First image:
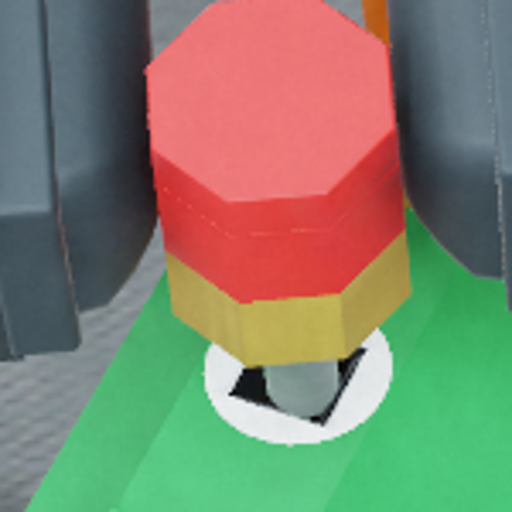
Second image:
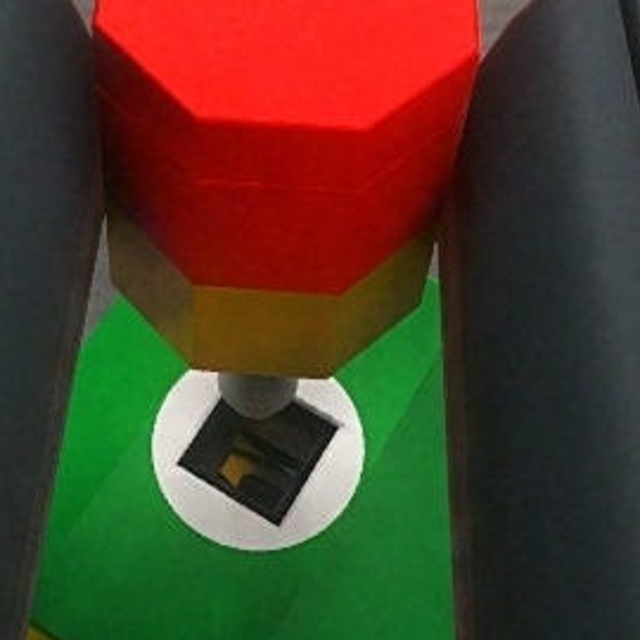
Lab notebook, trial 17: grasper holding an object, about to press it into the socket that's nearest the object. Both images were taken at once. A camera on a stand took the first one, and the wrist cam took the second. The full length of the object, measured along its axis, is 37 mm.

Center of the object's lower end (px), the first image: (304, 398)
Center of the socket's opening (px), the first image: (297, 369)
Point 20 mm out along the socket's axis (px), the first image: (281, 189)
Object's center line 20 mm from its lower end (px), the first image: (286, 239)
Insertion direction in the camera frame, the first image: [0.06, 0.63, 0.78]
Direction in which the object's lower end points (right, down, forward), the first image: [0.07, 0.55, 0.83]
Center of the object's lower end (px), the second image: (256, 394)
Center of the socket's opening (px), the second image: (258, 444)
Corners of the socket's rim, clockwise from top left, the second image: (242, 374), (332, 427), (276, 518), (183, 460)
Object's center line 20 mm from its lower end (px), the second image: (271, 209)
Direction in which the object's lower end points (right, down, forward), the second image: [-0.04, 0.64, 0.77]
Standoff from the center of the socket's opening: 1 mm
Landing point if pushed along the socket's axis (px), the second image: (256, 397)
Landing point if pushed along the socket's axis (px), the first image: (304, 403)

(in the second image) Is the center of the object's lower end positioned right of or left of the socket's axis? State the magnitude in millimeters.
0 mm

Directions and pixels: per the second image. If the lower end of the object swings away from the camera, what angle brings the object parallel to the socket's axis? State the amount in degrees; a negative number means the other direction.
5

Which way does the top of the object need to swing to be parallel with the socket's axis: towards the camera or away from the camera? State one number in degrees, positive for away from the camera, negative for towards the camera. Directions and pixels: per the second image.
-5

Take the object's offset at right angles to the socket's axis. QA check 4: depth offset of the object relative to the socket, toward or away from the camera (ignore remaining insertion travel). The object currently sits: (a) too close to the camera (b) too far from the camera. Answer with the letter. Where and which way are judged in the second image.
b

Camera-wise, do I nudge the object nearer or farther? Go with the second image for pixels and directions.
nearer
